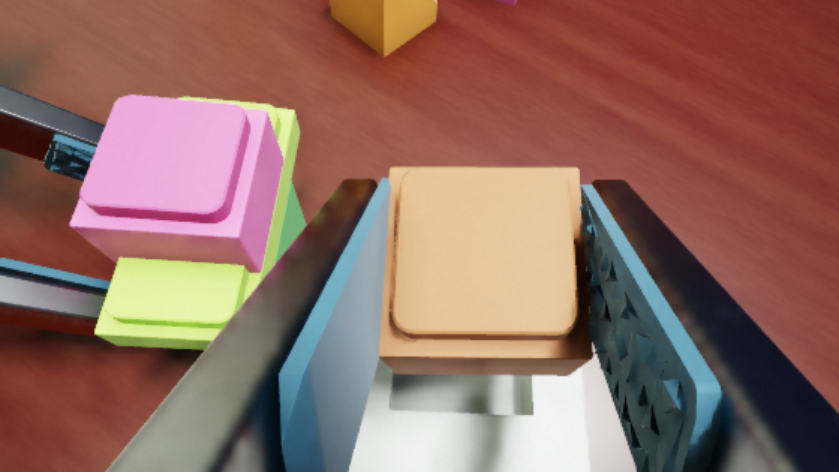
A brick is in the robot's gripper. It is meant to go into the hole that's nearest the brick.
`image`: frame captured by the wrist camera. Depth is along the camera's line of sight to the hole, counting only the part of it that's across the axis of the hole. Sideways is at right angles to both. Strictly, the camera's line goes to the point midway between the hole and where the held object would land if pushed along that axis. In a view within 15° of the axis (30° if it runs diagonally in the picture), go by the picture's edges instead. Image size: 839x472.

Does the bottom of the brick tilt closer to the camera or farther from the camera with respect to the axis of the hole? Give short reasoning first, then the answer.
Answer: If it were straight, the brick would be seen about 22° from end-on
It's seen about 16° from end-on
Its rear end leans 22 - 16 = 6° closer to the camera, so its bottom points farther from the camera
So: Farther
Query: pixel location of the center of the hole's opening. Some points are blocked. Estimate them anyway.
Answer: [463, 341]
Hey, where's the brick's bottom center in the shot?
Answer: [481, 289]
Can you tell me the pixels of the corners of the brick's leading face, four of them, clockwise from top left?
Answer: [403, 213], [560, 214], [570, 376], [394, 374]
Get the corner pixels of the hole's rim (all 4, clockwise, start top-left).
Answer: [399, 273], [528, 281], [533, 415], [389, 410]
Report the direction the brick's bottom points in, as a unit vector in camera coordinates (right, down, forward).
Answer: [0.03, 0.36, 0.93]
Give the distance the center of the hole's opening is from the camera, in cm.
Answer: 13.5 cm
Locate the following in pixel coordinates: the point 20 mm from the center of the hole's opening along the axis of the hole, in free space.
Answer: [474, 317]
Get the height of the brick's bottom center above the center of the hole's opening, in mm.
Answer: 36.9 mm
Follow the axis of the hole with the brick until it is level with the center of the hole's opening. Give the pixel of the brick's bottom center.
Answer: [460, 340]
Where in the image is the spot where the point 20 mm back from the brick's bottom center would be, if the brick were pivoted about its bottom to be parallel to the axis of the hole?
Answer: [500, 245]
